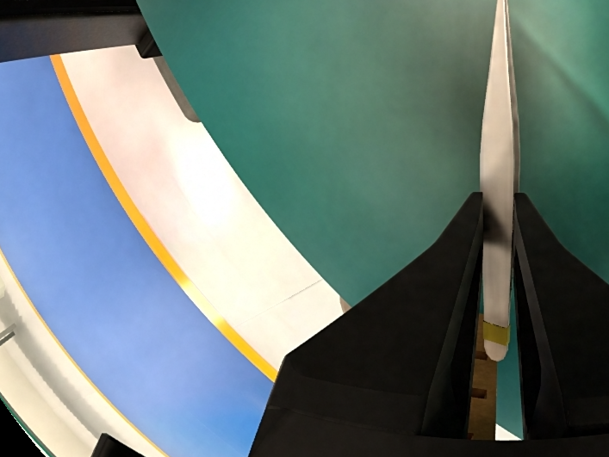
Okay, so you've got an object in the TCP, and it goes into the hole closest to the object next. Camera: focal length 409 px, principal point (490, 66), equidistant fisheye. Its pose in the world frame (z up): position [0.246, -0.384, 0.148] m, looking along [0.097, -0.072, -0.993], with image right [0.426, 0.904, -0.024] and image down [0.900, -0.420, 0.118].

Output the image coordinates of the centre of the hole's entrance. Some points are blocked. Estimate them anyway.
(471, 392)
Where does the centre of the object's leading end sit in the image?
(495, 358)
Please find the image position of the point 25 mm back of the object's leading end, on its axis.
(496, 309)
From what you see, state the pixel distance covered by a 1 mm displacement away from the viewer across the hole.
2.0
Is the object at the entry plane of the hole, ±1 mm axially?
No
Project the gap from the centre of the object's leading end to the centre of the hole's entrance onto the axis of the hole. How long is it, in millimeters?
16.8 mm
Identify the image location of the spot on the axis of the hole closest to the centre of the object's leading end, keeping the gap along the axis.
(480, 365)
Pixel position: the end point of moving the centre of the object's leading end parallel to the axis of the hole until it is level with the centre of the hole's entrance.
(486, 385)
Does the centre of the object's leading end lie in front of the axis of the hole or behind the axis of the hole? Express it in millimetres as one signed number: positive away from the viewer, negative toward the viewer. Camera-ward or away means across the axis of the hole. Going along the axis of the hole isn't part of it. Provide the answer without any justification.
5.5
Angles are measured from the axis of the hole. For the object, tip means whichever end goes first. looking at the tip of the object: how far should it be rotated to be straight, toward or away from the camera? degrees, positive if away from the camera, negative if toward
-3.5°
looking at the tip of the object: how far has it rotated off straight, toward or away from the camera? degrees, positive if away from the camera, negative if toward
+3.5°
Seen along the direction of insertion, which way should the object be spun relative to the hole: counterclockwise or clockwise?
It should be spun counterclockwise.
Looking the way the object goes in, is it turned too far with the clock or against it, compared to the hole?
With it
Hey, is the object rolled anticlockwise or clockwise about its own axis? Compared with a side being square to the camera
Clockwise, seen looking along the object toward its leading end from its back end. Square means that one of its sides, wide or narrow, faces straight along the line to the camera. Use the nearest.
Clockwise
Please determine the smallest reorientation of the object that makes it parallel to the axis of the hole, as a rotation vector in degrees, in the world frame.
[-1, -1, -12]
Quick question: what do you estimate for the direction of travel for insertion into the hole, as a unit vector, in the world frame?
[0.80, -0.60, 0.00]
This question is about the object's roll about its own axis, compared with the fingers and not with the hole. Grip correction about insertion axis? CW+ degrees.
-23.8°
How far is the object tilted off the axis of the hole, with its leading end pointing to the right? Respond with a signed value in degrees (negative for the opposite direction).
11.2
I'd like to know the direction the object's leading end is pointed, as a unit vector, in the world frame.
[0.90, -0.43, -0.02]
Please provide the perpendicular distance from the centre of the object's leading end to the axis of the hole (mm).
6.9
